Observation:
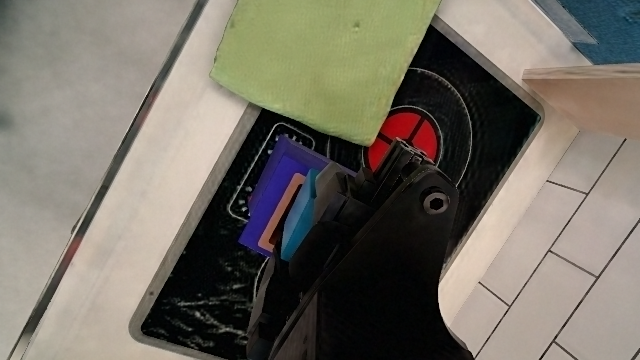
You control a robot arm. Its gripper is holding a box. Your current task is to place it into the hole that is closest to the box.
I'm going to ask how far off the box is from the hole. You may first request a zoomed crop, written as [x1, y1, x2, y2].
[270, 90, 500, 320]
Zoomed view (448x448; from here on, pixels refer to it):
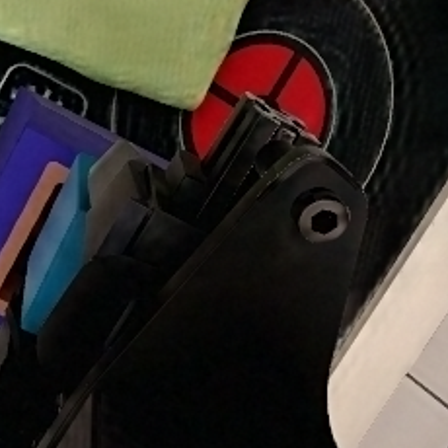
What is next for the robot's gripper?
Tilt the box's rear end 5° to the left and 8° nearer to the camera, pivoting on its leading end. Roll it 4° clockwise, as seen from its rear end. Move the box 4.7 mm to the left and 13.3 mm further from the camera. Then slide it straight in.
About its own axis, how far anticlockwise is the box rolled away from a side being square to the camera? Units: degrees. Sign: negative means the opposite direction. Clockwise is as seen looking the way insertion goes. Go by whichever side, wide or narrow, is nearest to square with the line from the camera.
-30
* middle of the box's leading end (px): (112,229)
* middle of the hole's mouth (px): (88,272)
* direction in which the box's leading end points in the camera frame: [-0.03, -0.40, 0.92]
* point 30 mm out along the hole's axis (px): (80,331)
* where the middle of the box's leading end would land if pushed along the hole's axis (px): (113,222)
